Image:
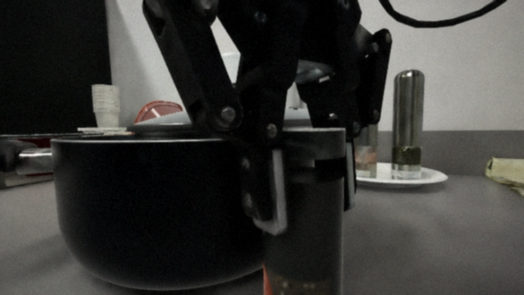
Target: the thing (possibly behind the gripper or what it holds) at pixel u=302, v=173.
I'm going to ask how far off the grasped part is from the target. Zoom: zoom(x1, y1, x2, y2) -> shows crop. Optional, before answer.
zoom(210, 80, 390, 260)
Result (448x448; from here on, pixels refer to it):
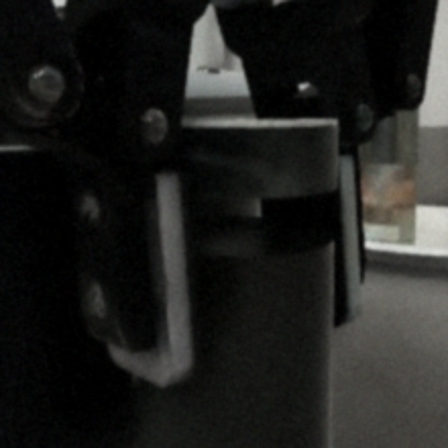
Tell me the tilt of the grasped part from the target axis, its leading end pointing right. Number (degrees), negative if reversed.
0
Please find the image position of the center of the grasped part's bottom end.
(231, 184)
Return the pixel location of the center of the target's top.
(230, 232)
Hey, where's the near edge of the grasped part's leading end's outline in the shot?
(231, 198)
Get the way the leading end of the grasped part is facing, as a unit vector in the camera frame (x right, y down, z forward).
[0.01, 1.00, 0.08]
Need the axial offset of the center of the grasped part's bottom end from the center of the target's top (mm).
9.7 mm
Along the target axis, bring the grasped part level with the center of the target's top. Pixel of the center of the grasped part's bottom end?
(231, 232)
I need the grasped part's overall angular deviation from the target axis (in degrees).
0°
